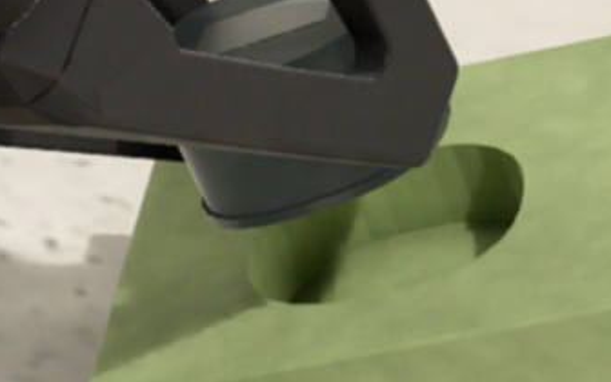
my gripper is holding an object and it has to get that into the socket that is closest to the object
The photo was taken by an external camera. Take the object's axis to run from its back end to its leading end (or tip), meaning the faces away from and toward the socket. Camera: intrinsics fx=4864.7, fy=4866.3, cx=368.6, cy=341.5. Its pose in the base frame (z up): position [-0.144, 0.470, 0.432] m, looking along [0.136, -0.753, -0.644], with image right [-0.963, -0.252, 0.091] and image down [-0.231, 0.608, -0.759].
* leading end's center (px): (328, 159)
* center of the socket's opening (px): (385, 223)
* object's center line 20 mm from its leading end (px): (265, 25)
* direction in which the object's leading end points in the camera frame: [0.39, 0.82, 0.43]
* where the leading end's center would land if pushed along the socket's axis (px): (360, 242)
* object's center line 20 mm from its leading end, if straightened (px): (277, 29)
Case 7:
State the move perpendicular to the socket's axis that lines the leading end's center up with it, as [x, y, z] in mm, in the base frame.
[-2.2, -3.6, 1.0]
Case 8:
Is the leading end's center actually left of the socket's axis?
yes
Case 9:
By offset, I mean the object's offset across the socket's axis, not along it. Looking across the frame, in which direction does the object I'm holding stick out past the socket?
To the left.
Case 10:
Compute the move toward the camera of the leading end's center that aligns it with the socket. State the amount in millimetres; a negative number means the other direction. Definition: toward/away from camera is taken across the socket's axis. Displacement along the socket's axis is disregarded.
-2.2
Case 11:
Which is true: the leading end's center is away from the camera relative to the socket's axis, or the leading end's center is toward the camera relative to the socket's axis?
toward
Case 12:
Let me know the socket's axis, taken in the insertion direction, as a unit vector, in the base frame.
[-0.41, 0.00, -0.91]
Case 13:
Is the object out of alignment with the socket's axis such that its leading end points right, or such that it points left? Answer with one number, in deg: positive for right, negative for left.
+4
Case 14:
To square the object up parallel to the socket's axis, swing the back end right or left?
right
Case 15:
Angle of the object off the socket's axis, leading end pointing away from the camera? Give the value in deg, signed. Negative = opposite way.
-7
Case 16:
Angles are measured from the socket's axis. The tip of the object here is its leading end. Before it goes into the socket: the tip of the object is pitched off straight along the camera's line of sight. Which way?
Toward the lens
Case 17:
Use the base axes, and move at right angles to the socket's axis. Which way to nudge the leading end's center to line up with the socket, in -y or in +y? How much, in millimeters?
-y, 3.6 mm
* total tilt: 8°
